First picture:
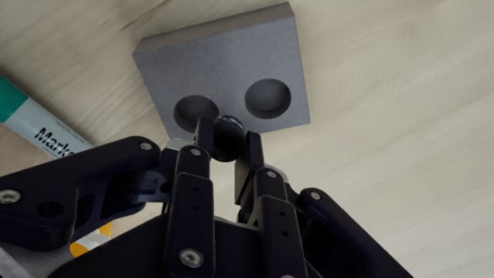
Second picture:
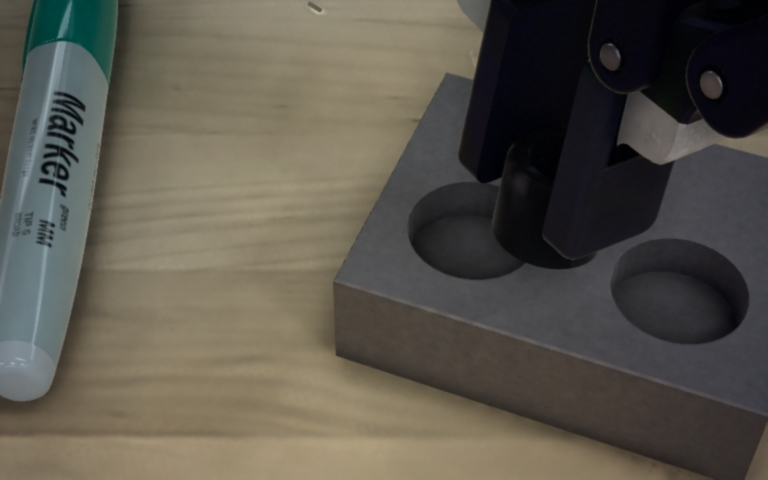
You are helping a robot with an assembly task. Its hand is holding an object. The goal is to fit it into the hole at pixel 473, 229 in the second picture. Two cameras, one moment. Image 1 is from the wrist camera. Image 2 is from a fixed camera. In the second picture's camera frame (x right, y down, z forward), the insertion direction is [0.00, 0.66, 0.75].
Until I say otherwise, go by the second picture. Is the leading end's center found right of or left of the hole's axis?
Right
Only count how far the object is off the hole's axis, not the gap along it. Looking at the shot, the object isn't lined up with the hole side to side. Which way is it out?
Right
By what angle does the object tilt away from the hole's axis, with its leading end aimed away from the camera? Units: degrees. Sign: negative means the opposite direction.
-8
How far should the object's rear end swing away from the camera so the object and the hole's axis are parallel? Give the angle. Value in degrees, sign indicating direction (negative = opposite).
-8
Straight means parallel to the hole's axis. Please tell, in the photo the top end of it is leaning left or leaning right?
right
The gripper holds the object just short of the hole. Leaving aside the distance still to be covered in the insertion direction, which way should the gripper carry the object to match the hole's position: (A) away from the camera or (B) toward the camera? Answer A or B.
A
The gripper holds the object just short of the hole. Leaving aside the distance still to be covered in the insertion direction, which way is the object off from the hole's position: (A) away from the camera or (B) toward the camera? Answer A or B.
B
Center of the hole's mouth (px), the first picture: x=196, y=115
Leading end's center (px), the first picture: x=226, y=132
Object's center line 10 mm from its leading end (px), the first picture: x=225, y=140
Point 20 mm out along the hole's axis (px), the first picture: x=192, y=135
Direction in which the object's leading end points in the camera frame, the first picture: [-0.03, -0.45, 0.89]
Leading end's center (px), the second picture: x=546, y=231
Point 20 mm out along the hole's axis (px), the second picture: x=479, y=158
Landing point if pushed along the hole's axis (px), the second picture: x=540, y=277
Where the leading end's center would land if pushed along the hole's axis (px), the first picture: x=226, y=119
